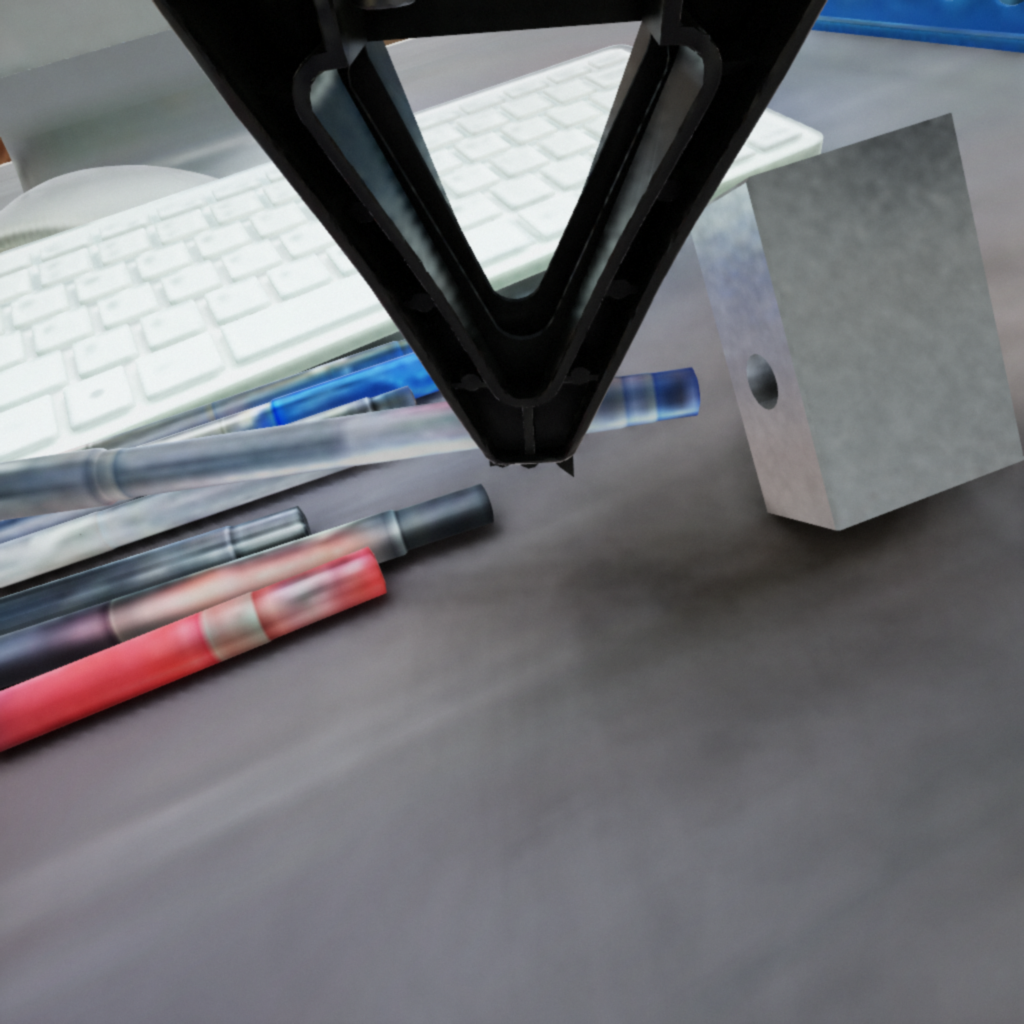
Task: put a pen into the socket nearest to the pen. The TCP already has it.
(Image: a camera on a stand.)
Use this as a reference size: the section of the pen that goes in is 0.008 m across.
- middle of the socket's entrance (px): (761, 382)
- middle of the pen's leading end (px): (697, 391)
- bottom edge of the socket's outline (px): (770, 409)
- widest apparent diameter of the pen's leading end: 48 px
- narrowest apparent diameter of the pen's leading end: 6 px
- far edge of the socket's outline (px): (749, 386)
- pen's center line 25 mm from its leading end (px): (539, 413)
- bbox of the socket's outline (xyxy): [746, 353, 778, 409]
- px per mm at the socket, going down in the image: 6.2
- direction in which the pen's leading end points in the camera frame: [0.98, -0.13, -0.12]
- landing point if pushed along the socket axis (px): (762, 368)
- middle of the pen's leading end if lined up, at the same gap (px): (697, 404)

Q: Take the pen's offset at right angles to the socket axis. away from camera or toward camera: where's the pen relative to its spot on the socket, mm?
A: toward camera, 1.7 mm

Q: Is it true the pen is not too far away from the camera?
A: Yes

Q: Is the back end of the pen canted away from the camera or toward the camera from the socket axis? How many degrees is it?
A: 14.4° away

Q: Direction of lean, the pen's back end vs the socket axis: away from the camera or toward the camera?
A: away

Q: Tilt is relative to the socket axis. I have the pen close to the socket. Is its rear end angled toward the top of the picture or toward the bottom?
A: Top

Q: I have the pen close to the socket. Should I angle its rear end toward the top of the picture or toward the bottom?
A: Bottom

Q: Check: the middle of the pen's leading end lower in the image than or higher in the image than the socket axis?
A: higher
